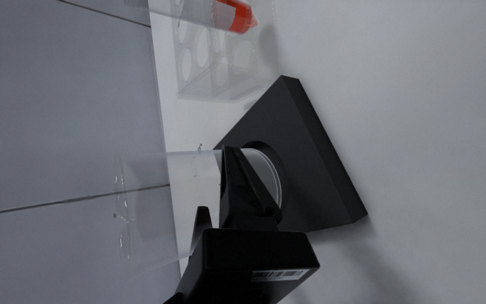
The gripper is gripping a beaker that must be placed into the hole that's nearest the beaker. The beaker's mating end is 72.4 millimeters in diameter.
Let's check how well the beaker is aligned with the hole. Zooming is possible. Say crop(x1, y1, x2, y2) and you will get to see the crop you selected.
crop(70, 14, 360, 304)
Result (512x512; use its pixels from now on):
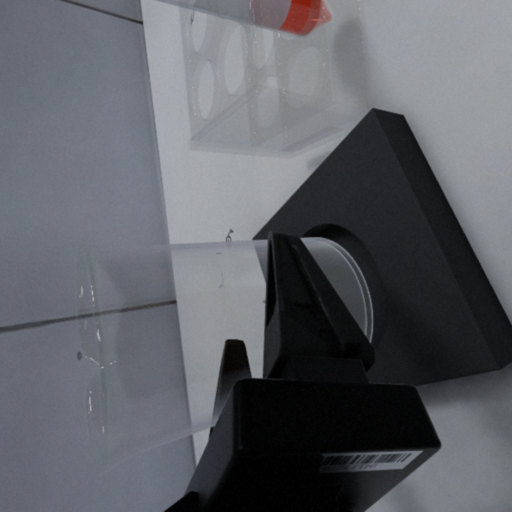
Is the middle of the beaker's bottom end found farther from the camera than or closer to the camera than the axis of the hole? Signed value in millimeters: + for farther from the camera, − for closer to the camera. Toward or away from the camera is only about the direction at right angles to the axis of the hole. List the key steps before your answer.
Leading end at [324, 306], hole at [329, 295]
Gap along the axis ≈ 8.2 mm
Pushed straight in, it lands at [336, 303]
Its miss has a component of 4.9 px closer to the camera
Scale that way ≈ 1.2 px/mm
Offset = 4.9 / 1.2 = 4.1 mm
So: -4.1
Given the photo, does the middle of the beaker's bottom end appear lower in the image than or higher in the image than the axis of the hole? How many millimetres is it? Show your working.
Leading end at [324, 306], hole at [329, 295]
Gap along the axis ≈ 8.2 mm
Pushed straight in, it lands at [336, 303]
Its miss has a component of 9.3 px down in the image
Scale that way ≈ 1.87 px/mm
Offset = 9.3 / 1.87 = 5.0 mm
So: lower, 5.0 mm
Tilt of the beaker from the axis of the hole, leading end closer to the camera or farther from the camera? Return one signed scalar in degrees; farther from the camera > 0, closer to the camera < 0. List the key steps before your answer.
If it were straight, the beaker would be seen about 51° from end-on
It's seen about 52° from end-on
Its back end leans 52 - 51 = 1° farther from the camera, so its leading end points closer to the camera
So: -1
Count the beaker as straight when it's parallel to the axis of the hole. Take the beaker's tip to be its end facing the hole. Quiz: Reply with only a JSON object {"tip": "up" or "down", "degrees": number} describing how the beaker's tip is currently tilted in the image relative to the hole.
{"tip": "down", "degrees": 2}
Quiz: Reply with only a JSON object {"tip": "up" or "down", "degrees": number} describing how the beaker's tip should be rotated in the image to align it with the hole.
{"tip": "up", "degrees": 2}
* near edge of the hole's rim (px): [382, 282]
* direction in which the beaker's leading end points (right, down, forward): [0.80, -0.05, 0.59]
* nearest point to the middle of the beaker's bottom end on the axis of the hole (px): [318, 297]
